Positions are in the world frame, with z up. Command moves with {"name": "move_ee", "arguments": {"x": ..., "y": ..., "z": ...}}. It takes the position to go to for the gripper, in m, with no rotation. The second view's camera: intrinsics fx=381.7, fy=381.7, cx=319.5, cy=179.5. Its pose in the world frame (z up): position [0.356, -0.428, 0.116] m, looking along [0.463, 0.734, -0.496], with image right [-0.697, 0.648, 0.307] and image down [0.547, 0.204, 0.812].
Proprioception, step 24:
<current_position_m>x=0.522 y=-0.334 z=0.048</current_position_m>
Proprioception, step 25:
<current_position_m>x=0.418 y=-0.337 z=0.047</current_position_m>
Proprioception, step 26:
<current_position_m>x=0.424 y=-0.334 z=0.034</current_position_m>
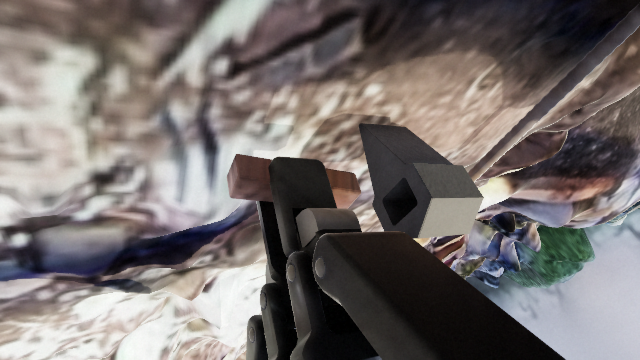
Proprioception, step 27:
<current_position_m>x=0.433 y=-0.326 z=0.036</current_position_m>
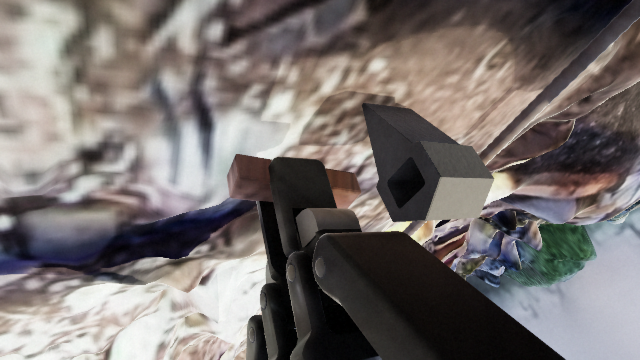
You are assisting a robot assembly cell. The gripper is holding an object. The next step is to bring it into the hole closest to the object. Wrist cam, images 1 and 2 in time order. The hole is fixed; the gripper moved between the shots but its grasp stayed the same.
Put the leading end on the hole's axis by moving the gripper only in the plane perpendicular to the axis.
{"name": "move_ee", "arguments": {"x": 0.421, "y": -0.330, "z": 0.040}}
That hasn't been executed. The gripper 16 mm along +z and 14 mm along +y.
{"name": "move_ee", "arguments": {"x": 0.433, "y": -0.312, "z": 0.052}}
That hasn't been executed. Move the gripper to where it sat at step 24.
{"name": "move_ee", "arguments": {"x": 0.522, "y": -0.334, "z": 0.048}}
